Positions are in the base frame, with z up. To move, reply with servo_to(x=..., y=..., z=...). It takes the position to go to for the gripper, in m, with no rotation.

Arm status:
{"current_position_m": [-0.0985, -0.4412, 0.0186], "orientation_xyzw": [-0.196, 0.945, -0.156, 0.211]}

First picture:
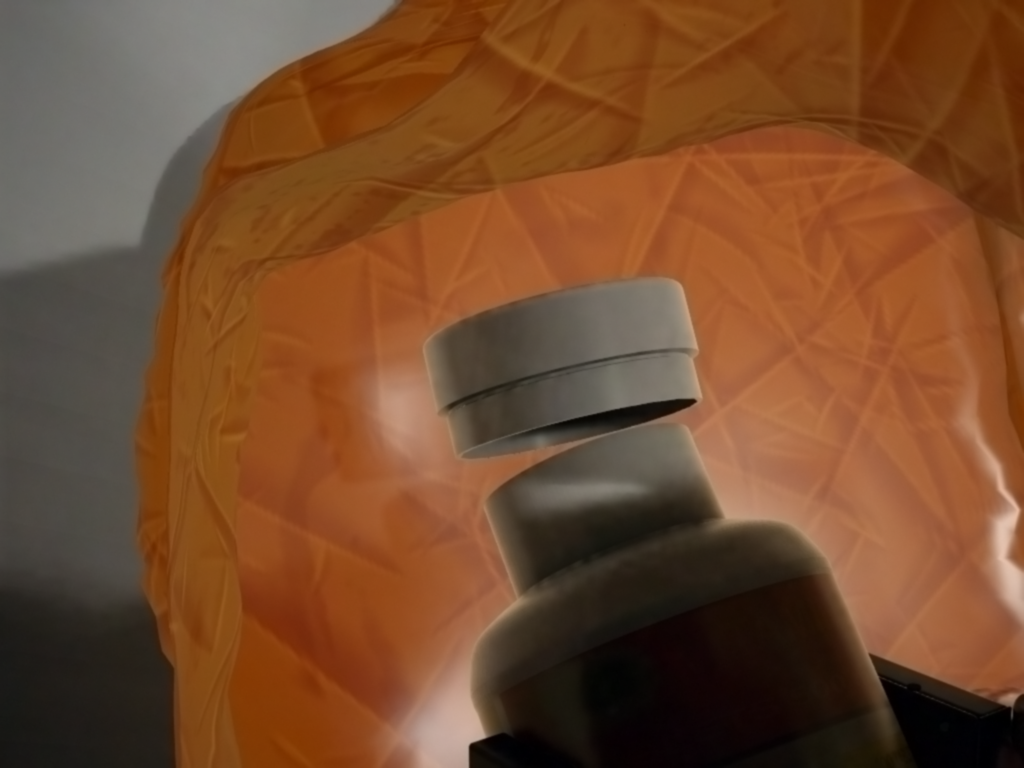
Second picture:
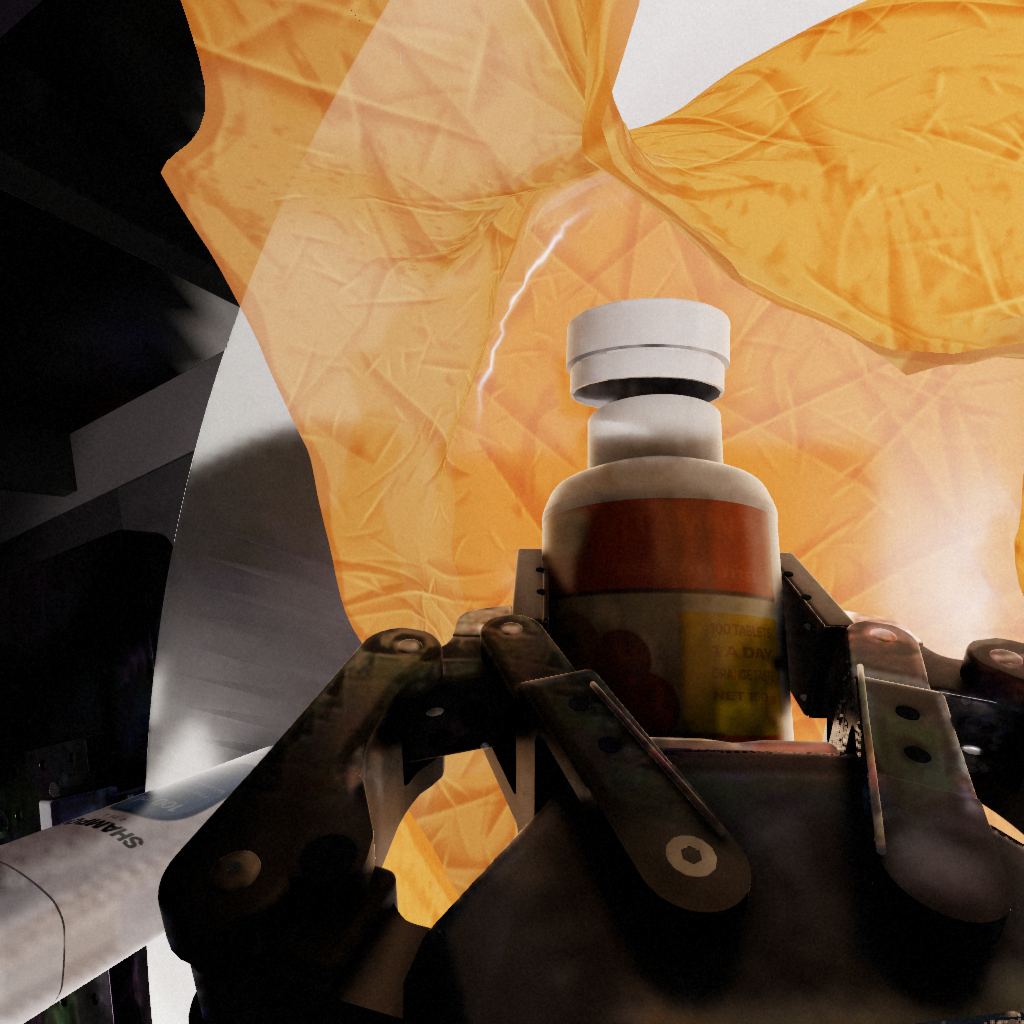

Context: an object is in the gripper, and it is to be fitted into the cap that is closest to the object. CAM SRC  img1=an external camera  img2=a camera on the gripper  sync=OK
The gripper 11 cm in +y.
servo_to(x=-0.0985, y=-0.3312, z=0.0186)
